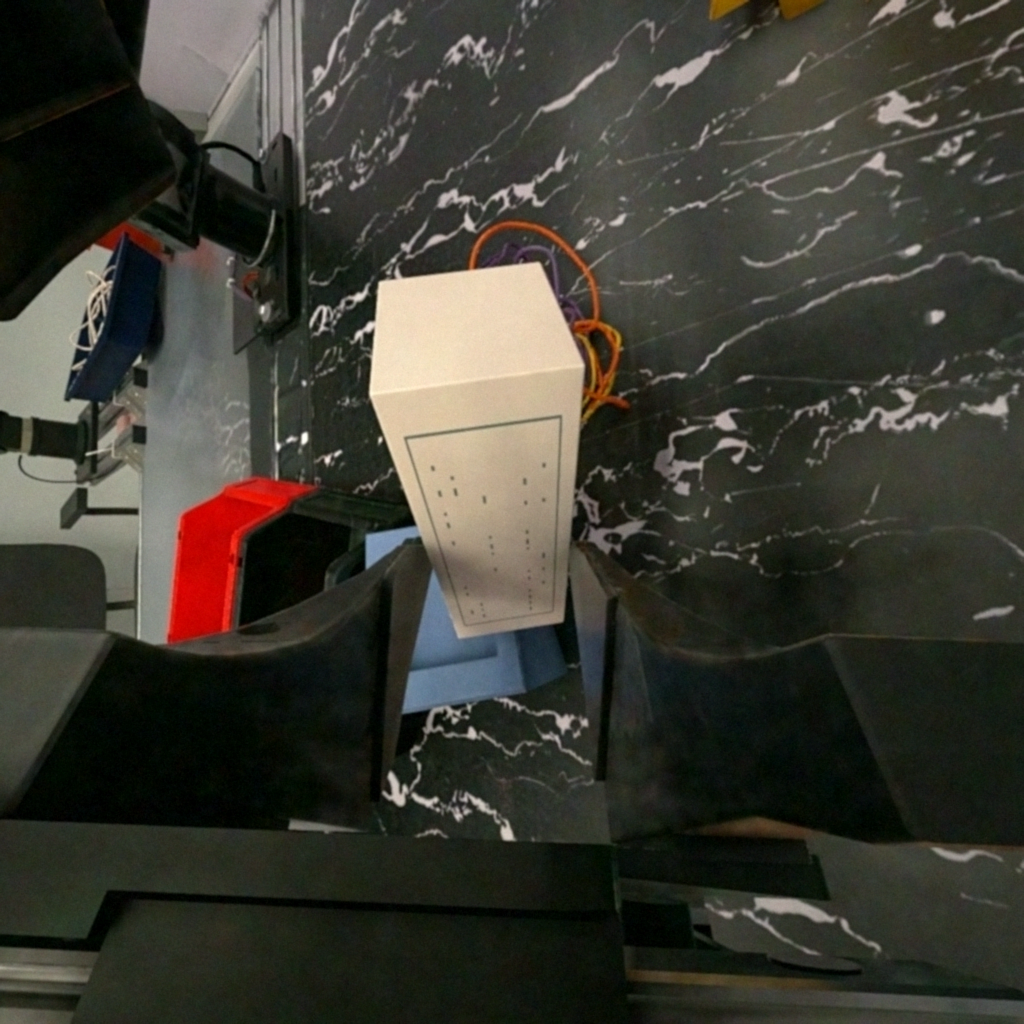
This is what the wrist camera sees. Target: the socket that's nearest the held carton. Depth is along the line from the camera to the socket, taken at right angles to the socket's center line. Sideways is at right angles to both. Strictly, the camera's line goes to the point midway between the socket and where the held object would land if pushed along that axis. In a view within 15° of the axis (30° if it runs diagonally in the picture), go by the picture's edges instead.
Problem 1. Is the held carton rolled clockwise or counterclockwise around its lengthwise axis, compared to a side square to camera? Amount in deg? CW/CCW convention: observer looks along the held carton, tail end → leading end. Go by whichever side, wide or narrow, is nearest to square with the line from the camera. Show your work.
Across its leading end, its midline runs from (454, 586) to (551, 571)
Square to the camera, that would run from (454, 585) to (551, 571)
So it's rolled about 1° counterclockwise
So: Counterclockwise, 1°
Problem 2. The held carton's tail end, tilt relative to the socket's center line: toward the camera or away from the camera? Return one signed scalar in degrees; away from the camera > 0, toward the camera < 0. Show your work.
Leading end at (503, 578)
50 mm back along its center line: (493, 508)
If it were straight, that would be at (489, 532)
The difference has a component of 20.1 px away from the camera
At about 2.53 px/mm, that's 20.1 / 2.53 = 7.9 mm
Its tail end leans asin(7.9 / 50) = 9° that way, so its leading end points toward the camera
So: 9
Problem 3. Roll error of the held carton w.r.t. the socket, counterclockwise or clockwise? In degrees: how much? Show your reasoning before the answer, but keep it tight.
Across its leading end, its midline runs from (454, 586) to (551, 571)
Matched to the socket, that would run from (454, 586) to (551, 571)
So it's rolled about 0°
So: 0°
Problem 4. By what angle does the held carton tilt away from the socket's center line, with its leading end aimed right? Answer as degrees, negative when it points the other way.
-7
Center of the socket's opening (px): (441, 608)
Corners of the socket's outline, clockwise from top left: (391, 564), (483, 548), (497, 656), (394, 674)
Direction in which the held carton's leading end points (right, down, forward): [0.05, 0.62, 0.78]
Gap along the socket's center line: 14.1 mm
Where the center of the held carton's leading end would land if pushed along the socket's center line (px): (506, 588)
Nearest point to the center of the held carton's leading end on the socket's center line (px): (434, 599)
